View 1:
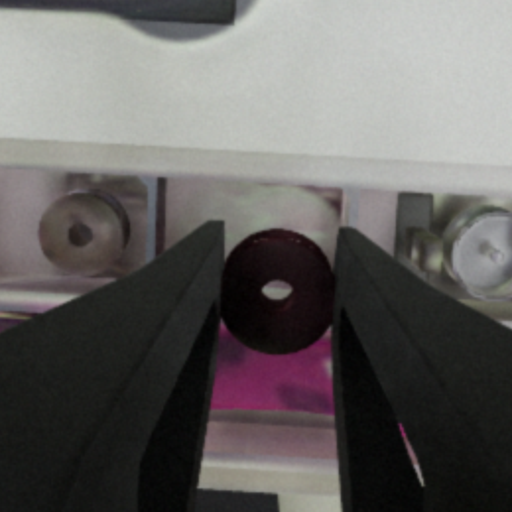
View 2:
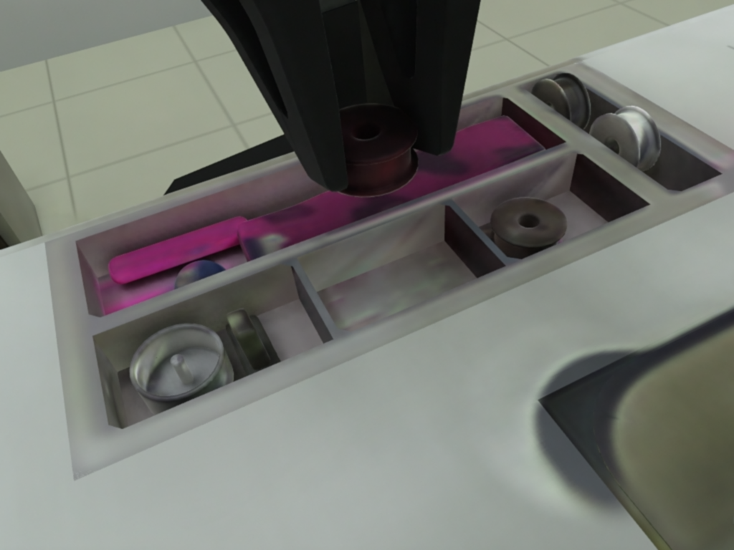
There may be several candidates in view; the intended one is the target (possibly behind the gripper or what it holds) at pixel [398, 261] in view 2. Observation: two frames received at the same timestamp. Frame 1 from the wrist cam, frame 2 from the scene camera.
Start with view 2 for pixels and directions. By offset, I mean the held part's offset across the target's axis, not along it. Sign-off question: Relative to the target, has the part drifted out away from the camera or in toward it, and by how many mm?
In toward the camera, 3 mm

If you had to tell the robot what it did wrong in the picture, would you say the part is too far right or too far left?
I'd say it's too far left.

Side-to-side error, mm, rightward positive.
-5 mm
